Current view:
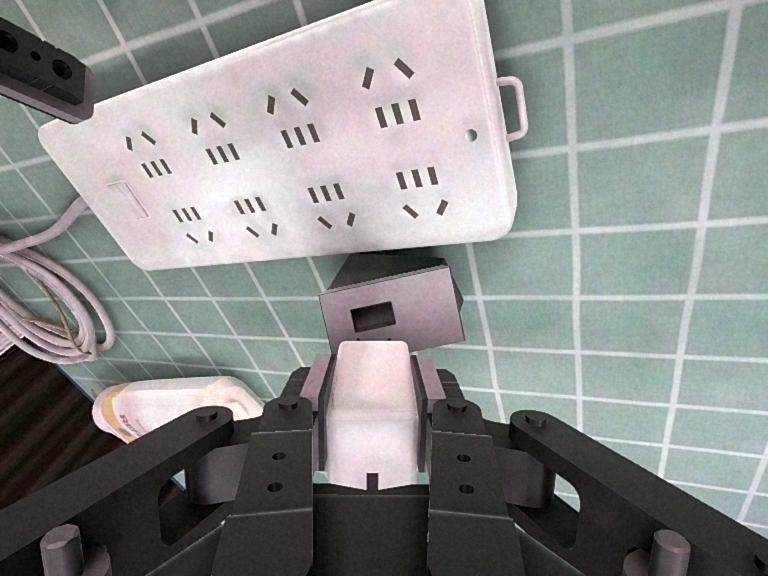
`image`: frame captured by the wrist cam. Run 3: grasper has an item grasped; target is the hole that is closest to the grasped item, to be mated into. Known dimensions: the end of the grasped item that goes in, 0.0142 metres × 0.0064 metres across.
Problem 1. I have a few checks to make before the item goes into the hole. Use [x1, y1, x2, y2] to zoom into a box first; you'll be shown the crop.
[300, 300, 450, 450]
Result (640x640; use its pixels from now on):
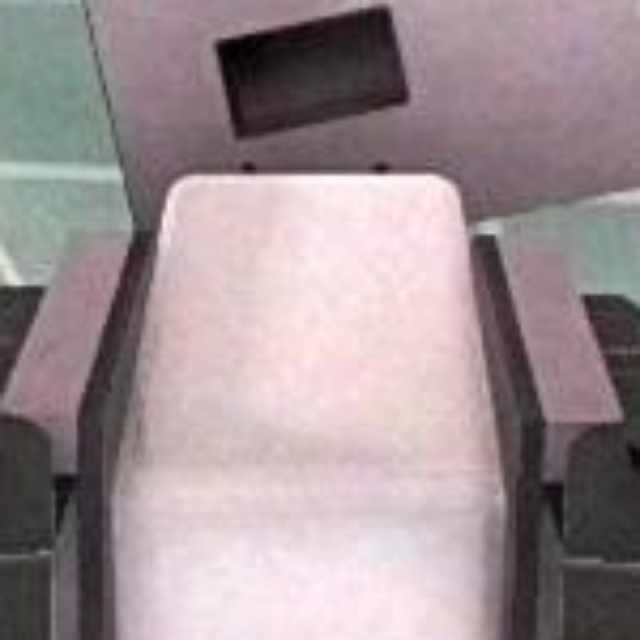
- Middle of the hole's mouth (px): (312, 72)
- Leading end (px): (314, 191)
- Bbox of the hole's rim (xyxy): [212, 3, 411, 142]
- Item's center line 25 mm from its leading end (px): (313, 314)
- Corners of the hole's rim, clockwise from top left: (212, 41), (389, 3), (411, 104), (235, 142)
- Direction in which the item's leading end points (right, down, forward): [-0.02, -0.29, 0.96]
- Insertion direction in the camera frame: [0.00, -0.07, 1.00]
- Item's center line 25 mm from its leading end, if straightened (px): (307, 249)
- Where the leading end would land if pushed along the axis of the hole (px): (317, 171)
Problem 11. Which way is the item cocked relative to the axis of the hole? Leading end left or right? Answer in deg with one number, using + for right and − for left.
-1
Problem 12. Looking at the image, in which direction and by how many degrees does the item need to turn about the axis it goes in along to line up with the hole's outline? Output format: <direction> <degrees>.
counterclockwise 13
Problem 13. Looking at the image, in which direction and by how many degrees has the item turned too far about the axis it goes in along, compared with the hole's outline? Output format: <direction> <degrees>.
clockwise 13
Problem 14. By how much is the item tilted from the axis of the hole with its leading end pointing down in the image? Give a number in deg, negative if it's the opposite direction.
-13
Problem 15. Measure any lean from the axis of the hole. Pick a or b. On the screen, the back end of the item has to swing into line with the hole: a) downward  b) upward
b
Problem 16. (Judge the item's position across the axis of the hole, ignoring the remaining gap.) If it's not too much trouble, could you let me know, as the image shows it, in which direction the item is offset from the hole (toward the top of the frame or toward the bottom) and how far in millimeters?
Toward the bottom of the frame, 10.1 mm
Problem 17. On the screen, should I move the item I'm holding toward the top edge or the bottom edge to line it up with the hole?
top
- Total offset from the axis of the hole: 10.1 mm
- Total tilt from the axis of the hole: 13°
